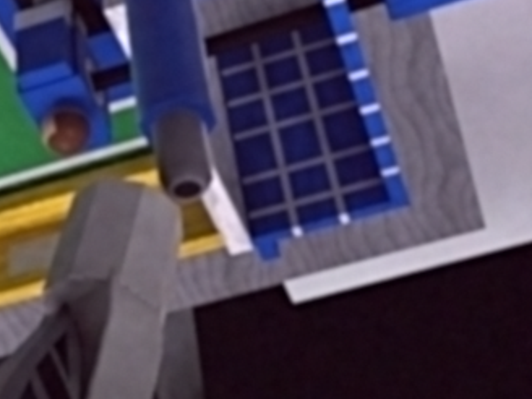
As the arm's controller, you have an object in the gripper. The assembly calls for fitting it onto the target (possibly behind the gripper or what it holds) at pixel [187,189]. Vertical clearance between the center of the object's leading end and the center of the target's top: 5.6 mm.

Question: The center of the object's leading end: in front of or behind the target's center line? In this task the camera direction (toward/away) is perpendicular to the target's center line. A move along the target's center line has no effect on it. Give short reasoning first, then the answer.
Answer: Leading end at (128, 214), target at (187, 189)
Gap along the axis ≈ 5.6 mm
Pushed straight on, it lands at (125, 184)
Its miss has a component of 12.4 px toward the viewer
Scale that way ≈ 4.12 px/mm
Offset = 12.4 / 4.12 = 3.0 mm
So: in front
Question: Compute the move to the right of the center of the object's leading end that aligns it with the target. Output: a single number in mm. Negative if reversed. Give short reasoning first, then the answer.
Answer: Leading end at (128, 214), target at (187, 189)
Gap along the axis ≈ 5.6 mm
Pushed straight on, it lands at (125, 184)
Its miss has a component of 61.1 px to the left
Scale that way ≈ 6.59 px/mm
Offset = 61.1 / 6.59 = 9.3 mm
So: 9.3
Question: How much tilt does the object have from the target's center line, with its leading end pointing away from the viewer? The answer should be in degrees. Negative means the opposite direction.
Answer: 4
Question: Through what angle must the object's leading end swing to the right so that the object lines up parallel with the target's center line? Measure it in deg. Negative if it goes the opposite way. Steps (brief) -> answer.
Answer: Leading end at (128, 214)
20 mm back along its center line: (96, 328)
If it were straight, that would be at (140, 334)
The difference has a component of 42.0 px to the left
At about 7.41 px/mm, that's 42.0 / 7.41 = 5.7 mm
Its tail end leans asin(5.7 / 20) = 17° that way, so its leading end points to the right
So: -17
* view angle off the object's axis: 52 degrees
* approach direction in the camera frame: [-0.06, -0.67, 0.74]
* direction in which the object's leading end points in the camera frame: [0.23, -0.63, 0.74]
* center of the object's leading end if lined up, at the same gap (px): (191, 219)
